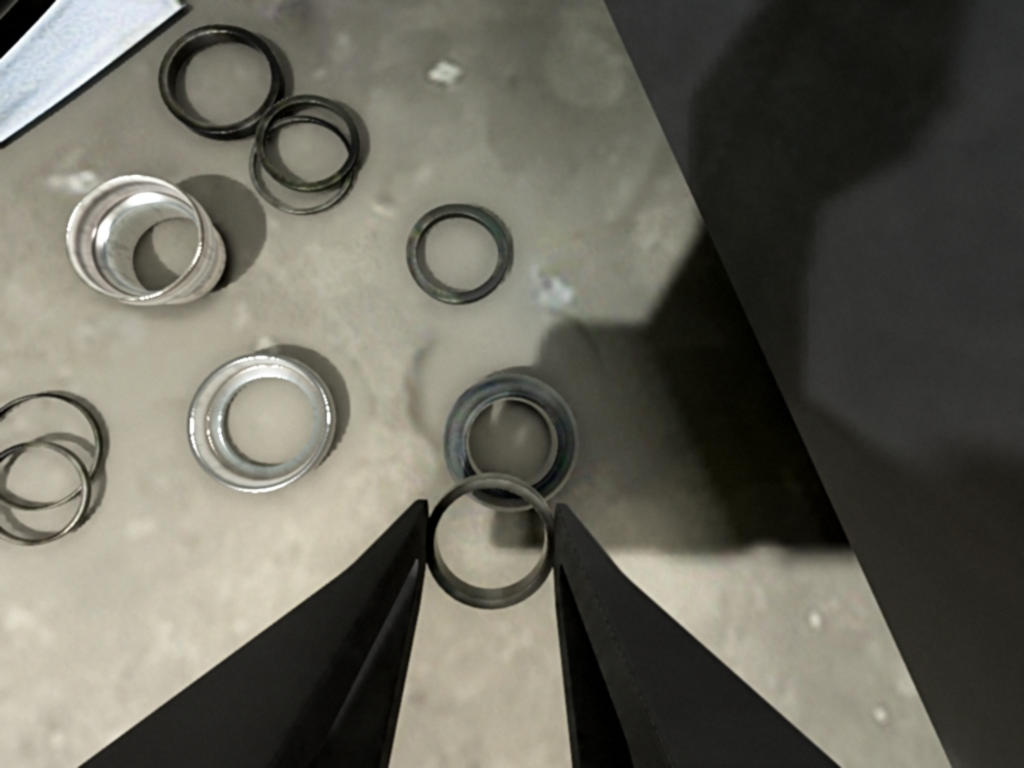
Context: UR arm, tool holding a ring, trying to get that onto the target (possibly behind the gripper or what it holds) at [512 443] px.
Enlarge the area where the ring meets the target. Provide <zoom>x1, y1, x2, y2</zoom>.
<zoom>280, 288, 760, 768</zoom>
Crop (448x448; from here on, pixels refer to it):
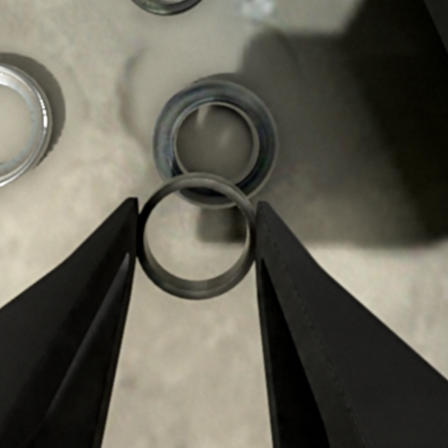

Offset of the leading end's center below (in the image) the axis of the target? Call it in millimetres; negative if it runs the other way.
+24

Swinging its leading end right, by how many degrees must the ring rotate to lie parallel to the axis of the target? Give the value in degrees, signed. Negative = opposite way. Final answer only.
-2

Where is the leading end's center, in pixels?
(197, 230)

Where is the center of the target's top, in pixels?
(216, 145)

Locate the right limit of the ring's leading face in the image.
(256, 230)

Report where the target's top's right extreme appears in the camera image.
(269, 145)

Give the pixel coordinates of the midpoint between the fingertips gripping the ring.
(197, 215)

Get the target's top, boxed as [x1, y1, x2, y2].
[163, 92, 268, 198]

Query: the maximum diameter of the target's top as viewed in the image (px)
106 px

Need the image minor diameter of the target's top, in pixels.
104 px

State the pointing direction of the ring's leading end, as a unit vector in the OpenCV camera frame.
[-0.02, -0.03, 1.00]

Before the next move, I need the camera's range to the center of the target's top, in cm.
13.2 cm

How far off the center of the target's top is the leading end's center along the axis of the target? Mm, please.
Can't tell exactly when looking along the axis: roughly 10 to 24 mm. A side view would settle it.

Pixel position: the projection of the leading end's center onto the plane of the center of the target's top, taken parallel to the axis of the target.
(197, 216)

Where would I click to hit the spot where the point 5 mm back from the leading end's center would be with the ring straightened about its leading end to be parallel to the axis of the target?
(197, 235)

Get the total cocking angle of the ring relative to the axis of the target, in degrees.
7°
